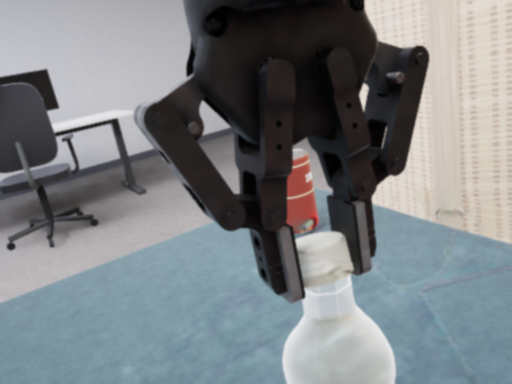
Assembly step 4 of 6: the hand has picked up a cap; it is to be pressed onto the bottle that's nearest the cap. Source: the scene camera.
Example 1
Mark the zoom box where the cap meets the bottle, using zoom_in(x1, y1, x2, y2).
zoom_in(270, 210, 380, 320)
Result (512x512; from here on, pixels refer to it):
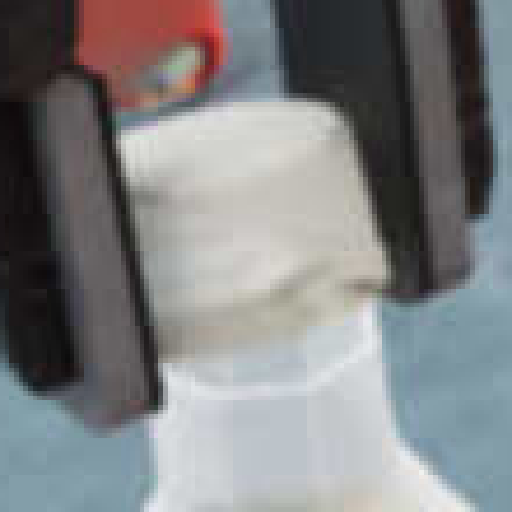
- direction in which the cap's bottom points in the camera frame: [0.25, 0.96, 0.12]
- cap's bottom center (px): (237, 298)
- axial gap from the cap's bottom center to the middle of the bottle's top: 2.9 mm
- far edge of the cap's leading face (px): (232, 252)
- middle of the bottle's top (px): (257, 333)
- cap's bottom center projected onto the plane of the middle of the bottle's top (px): (241, 323)
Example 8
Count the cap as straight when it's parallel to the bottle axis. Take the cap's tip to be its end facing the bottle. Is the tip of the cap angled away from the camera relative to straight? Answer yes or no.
no
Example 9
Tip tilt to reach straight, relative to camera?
10° away from the camera.
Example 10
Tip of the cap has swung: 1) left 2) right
2
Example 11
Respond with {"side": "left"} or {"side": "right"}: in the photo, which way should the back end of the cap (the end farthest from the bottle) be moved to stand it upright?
{"side": "right"}
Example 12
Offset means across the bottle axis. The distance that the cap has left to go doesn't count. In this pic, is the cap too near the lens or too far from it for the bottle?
Too far
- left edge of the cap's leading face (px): (90, 329)
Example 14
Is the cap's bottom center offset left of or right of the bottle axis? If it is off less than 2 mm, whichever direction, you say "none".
none
